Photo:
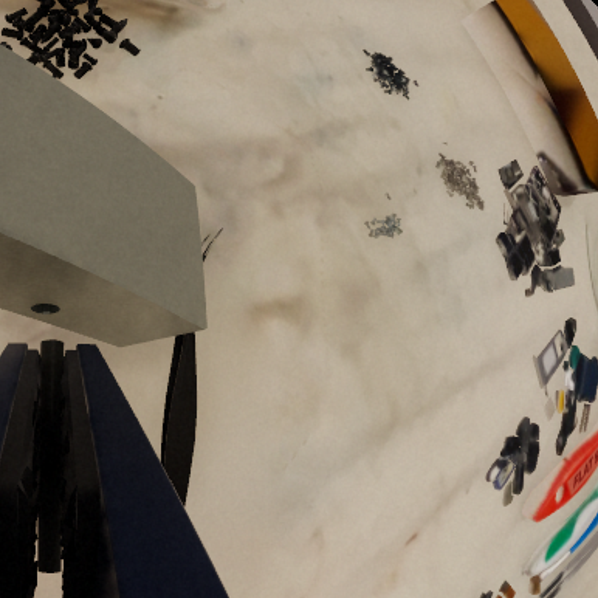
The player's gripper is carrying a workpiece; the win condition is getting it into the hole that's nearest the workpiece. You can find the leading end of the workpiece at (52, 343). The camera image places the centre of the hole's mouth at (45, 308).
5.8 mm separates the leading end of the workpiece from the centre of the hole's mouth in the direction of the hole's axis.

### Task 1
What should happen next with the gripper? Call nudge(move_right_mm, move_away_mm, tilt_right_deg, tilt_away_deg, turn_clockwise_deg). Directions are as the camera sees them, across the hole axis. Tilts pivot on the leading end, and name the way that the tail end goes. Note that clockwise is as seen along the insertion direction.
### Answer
nudge(-1.6, -4.1, -1, -1, 0)
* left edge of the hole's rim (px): (30, 308)
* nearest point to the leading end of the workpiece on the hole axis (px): (44, 336)
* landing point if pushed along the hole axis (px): (53, 316)
